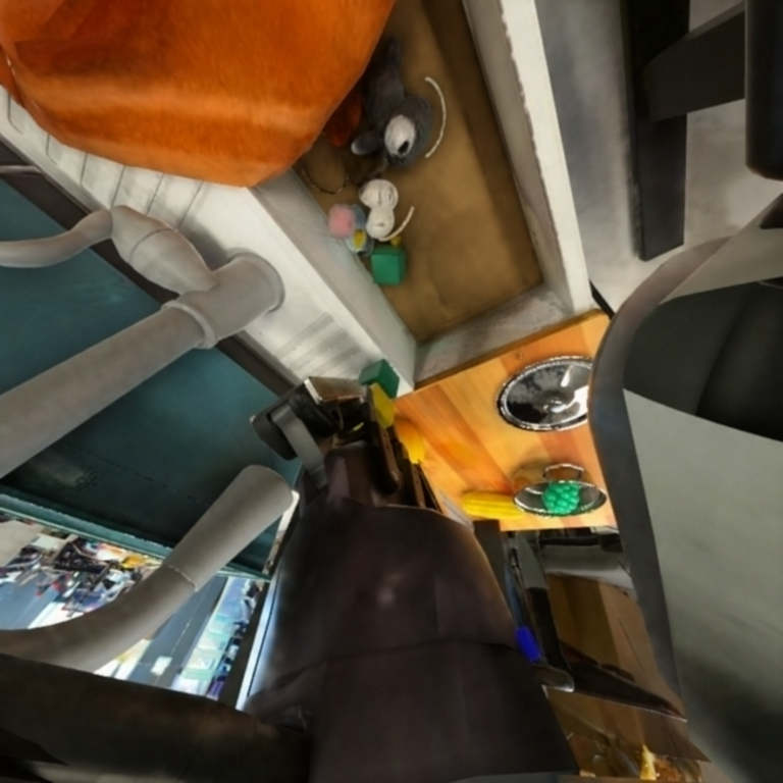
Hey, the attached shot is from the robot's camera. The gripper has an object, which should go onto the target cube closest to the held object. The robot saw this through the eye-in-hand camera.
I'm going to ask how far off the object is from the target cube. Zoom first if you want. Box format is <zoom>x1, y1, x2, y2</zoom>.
<zoom>330, 320, 440, 430</zoom>
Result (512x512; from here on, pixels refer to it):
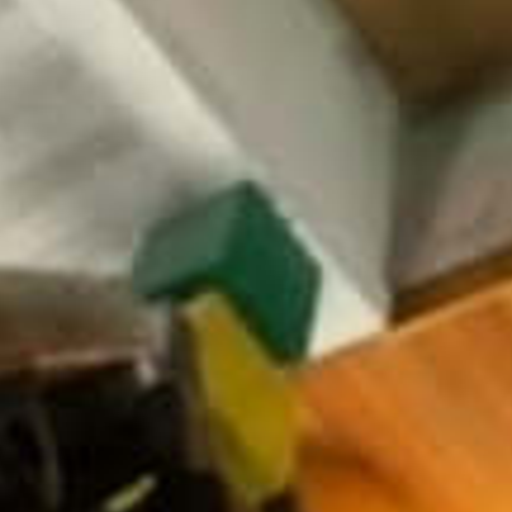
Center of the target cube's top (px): [209, 339]
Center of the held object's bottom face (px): [197, 377]
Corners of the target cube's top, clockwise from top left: [108, 314], [224, 262], [310, 364], [196, 406]
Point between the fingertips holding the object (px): [196, 403]
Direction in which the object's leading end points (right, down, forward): [0.08, -0.52, 0.85]
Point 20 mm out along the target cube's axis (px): [187, 413]
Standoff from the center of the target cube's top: 10.8 mm
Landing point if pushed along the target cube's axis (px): [209, 339]
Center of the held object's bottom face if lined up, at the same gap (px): [198, 377]

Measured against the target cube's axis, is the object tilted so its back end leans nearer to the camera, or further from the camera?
Nearer
